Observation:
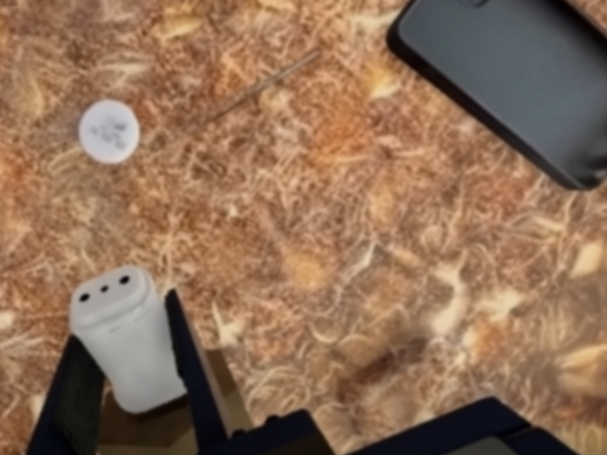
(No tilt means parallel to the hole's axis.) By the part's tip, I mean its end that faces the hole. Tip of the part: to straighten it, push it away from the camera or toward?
Toward
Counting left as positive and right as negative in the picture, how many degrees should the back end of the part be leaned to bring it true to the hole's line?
-6°
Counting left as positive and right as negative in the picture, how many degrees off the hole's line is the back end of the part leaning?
6°
